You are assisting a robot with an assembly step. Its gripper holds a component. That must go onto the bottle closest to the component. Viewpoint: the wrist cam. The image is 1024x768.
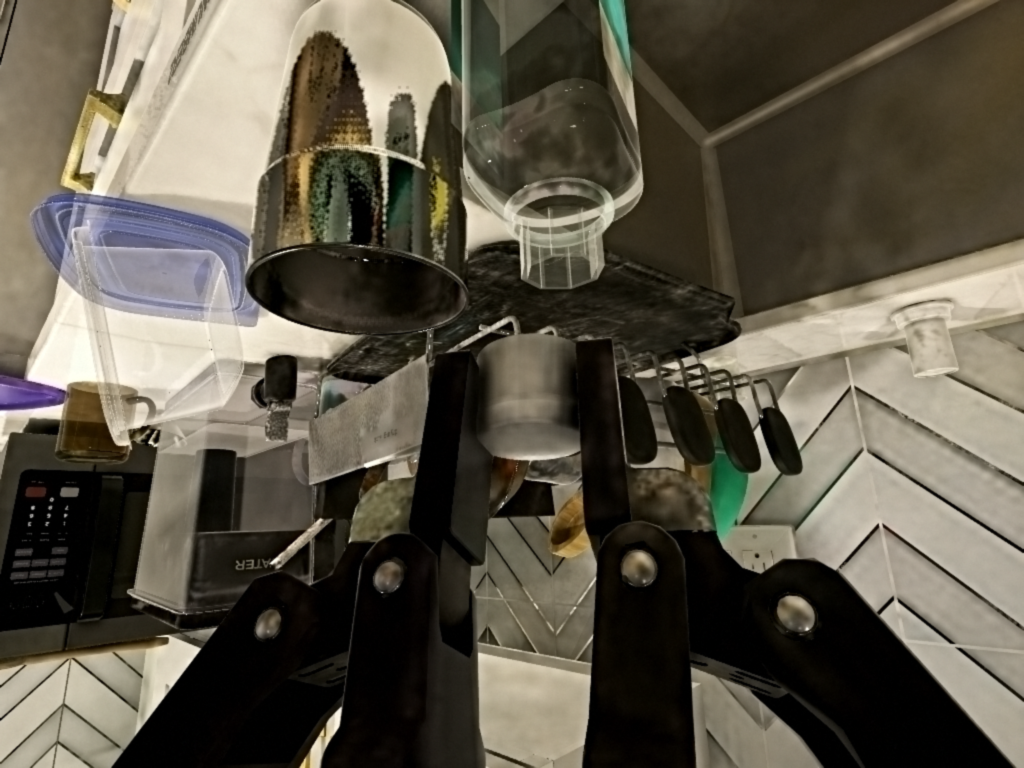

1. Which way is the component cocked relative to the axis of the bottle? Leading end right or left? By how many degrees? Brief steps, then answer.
Leading end at (530, 360)
10 mm back along its center line: (531, 403)
If it were straight, that would be at (532, 405)
The difference has a component of 0.6 px left
At about 4.8 px/mm, that's 0.6 / 4.8 = 0.1 mm
Its tail end leans asin(0.1 / 10) = 1° that way, so its leading end points right
Answer: right, 1°
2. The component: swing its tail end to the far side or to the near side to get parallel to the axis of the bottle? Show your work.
Leading end at (530, 360)
10 mm back along its center line: (531, 403)
If it were straight, that would be at (532, 405)
The difference has a component of 2.0 px to the near side
At about 1.05 px/mm, that's 2.0 / 1.05 = 1.9 mm
Its tail end leans asin(1.9 / 10) = 11° that way, so its leading end points to the far side
Answer: far side
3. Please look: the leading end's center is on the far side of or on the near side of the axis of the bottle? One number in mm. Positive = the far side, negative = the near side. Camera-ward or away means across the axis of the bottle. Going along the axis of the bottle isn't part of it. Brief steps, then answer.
Leading end at (530, 360), bottle at (562, 272)
Gap along the axis ≈ 18.0 mm
Pushed straight on, it lands at (527, 283)
Its miss has a component of 8.3 px to the far side
Scale that way ≈ 2.02 px/mm
Offset = 8.3 / 2.02 = 4.1 mm
Answer: +4.1
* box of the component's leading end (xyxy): [477, 332, 584, 383]
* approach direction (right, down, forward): [-0.03, -0.97, 0.25]
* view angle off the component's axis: 62°
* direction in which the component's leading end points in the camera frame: [0.00, -0.90, 0.43]
